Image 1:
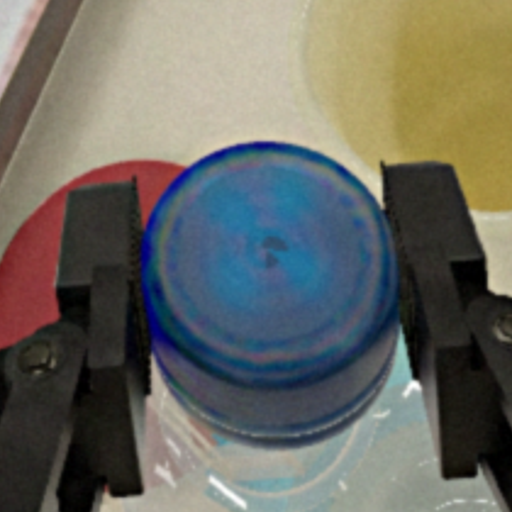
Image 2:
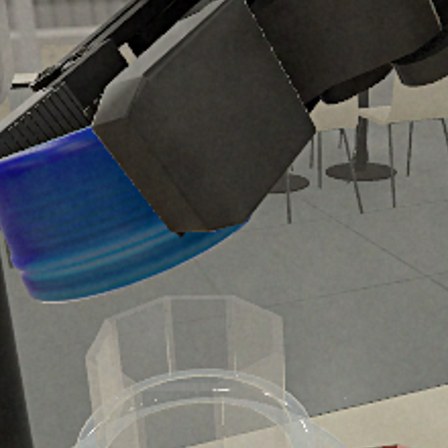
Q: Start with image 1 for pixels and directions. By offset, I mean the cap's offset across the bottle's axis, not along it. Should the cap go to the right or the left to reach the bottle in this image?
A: The left
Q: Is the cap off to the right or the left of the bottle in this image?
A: The right
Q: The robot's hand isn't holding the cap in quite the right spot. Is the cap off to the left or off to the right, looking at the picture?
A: It's off to the right.
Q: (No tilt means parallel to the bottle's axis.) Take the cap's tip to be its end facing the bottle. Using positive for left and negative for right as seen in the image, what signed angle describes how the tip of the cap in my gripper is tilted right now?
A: 14°
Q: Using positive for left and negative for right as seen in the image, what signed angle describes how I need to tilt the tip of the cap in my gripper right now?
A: -14°
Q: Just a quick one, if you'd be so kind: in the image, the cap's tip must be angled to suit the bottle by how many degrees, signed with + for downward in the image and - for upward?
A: -10°
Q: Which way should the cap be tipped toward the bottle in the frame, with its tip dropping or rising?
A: rising
